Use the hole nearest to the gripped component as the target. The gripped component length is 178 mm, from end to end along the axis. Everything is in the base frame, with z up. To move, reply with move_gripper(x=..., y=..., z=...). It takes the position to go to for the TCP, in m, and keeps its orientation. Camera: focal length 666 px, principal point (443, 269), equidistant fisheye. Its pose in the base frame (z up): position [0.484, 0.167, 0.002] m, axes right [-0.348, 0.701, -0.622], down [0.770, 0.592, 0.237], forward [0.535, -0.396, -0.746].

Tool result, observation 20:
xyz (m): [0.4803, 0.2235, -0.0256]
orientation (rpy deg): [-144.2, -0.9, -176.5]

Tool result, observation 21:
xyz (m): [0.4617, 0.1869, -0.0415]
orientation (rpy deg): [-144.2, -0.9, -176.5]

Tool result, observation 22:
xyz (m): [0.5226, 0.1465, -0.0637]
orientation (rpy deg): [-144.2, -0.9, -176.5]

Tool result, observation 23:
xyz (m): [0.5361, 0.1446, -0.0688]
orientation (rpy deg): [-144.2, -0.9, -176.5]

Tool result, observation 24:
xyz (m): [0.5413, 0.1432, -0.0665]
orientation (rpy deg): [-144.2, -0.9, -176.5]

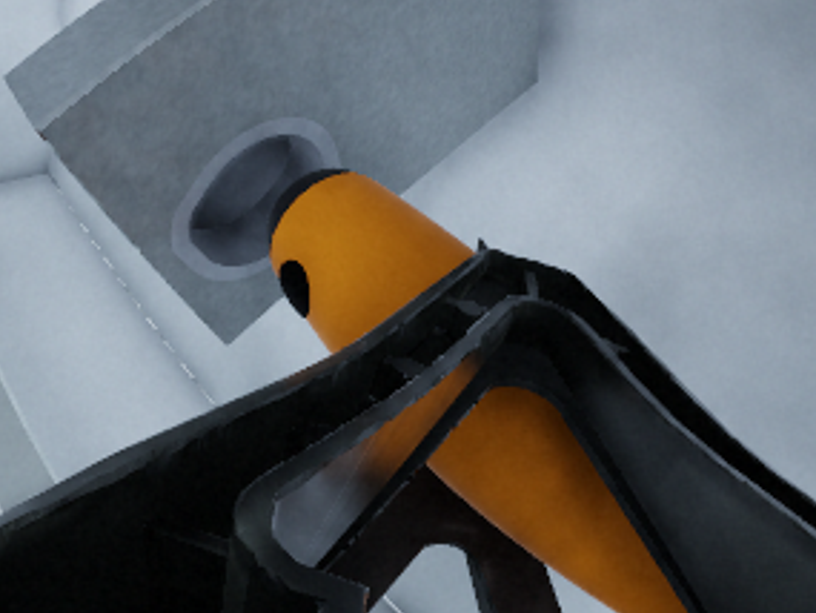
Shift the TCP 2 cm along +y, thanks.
move_gripper(x=0.5413, y=0.1632, z=-0.0665)
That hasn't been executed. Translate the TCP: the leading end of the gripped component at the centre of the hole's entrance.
move_gripper(x=0.5471, y=0.1313, z=-0.0662)
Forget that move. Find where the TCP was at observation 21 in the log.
[0.4617, 0.1869, -0.0415]
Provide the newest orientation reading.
[-144.2, -0.9, -176.5]
